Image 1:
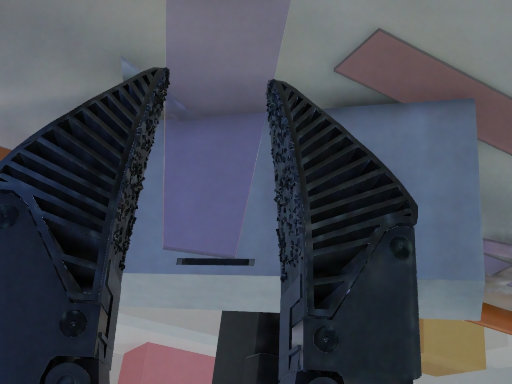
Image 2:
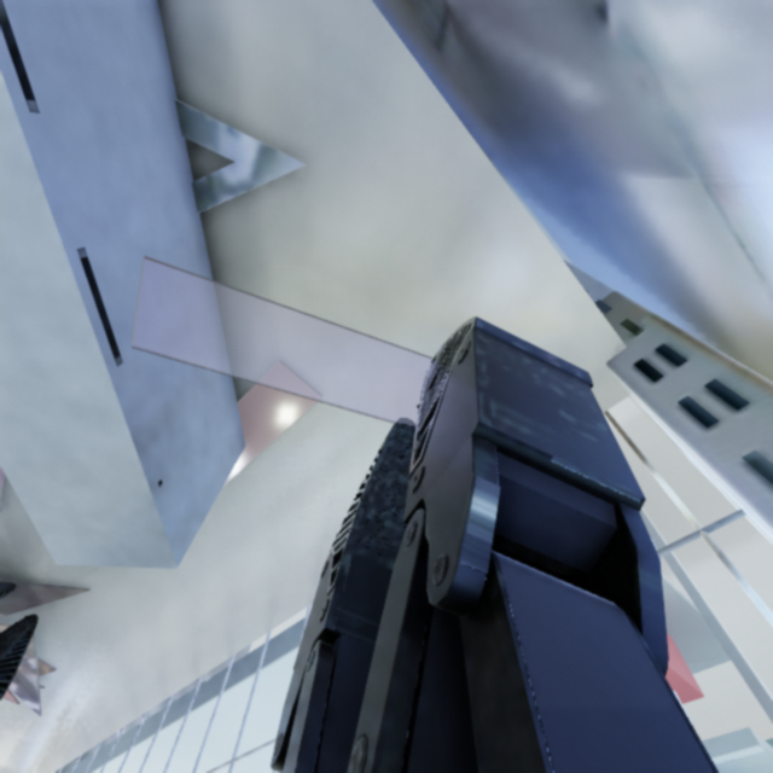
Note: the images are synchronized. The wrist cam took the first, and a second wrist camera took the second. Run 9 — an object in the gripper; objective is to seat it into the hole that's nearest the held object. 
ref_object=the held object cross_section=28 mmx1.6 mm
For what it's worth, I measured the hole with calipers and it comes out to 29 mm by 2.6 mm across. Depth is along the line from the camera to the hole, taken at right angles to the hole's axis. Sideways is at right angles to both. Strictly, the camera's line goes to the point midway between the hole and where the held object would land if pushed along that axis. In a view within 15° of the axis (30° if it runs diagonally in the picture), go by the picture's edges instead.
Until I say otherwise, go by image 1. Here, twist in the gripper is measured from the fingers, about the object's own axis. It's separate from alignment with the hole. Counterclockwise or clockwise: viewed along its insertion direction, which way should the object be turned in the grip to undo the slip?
It should be turned counterclockwise in the grip.
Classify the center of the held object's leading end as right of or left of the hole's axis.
left
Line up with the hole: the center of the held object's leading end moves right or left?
right
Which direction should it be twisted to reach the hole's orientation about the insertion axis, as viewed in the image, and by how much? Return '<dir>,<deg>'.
clockwise,3
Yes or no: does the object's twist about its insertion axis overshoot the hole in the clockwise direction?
No
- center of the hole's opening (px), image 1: (214, 261)
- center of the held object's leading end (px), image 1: (199, 252)
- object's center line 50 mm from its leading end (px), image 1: (208, 175)
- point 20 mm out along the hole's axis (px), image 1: (196, 242)
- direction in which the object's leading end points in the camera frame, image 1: [-0.13, 0.58, 0.81]
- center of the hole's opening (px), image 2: (101, 310)
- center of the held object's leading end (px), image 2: (137, 304)
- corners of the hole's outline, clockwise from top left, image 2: (80, 258), (87, 256), (120, 355), (115, 359)
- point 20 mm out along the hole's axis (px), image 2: (171, 311)
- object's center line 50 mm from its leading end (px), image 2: (312, 360)
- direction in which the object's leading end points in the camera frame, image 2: [-0.91, -0.29, -0.30]
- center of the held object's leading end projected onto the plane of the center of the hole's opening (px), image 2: (97, 303)
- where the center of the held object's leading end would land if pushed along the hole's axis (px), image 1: (209, 263)
